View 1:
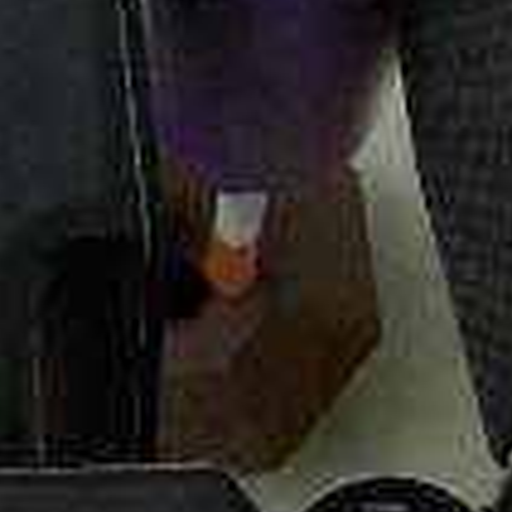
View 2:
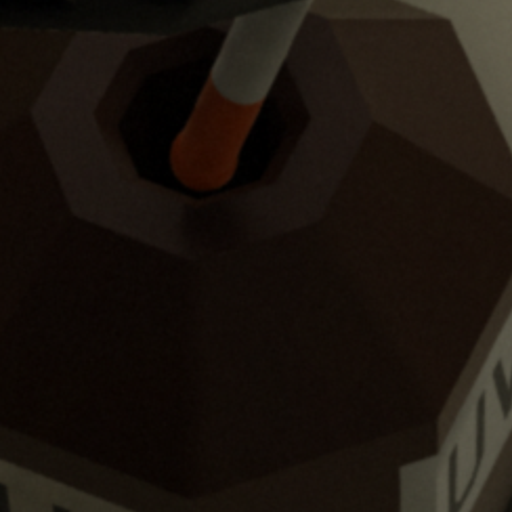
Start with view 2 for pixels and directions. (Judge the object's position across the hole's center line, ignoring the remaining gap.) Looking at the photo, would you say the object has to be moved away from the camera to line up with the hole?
Yes

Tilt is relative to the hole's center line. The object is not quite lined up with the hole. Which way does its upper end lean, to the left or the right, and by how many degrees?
To the right, 16°

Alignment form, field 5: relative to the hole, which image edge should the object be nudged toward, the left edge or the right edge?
Right edge

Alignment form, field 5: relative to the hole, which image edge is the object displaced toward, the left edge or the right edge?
Left edge

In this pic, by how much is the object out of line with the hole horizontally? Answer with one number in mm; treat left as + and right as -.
+0.7 mm
